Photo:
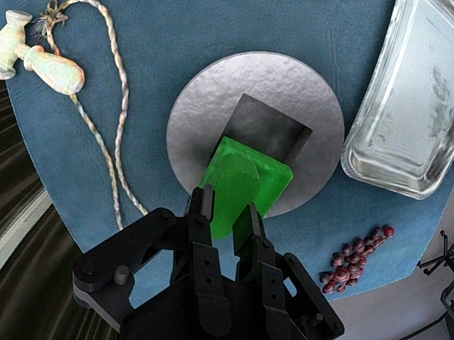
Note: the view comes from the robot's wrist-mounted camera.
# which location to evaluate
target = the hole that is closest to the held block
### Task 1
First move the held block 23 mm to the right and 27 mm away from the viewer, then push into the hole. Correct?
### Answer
Not yet. That move goes the wrong way. Shift the held block 23 mm to the right and 27 mm toward the viewer. Then push it straight in.
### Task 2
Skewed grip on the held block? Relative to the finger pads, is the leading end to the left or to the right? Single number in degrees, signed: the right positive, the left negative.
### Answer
-0.1
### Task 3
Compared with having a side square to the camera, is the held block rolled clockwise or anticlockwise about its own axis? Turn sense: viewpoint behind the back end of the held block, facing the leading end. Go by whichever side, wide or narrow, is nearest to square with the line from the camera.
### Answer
clockwise
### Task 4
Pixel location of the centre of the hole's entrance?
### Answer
(259, 147)
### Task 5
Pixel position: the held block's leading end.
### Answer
(240, 181)
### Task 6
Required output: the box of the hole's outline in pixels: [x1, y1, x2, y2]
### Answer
[205, 92, 313, 192]
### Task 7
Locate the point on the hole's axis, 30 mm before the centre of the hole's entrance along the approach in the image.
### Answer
(265, 163)
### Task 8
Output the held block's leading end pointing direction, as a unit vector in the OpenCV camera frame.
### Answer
[-0.01, -0.48, 0.88]
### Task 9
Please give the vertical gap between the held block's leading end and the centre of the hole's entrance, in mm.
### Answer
2
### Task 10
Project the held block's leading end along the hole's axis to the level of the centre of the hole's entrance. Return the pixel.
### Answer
(239, 180)
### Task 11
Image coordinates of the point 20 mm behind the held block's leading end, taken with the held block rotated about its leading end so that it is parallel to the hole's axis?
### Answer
(241, 194)
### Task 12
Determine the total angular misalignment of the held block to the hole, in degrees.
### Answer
0.2
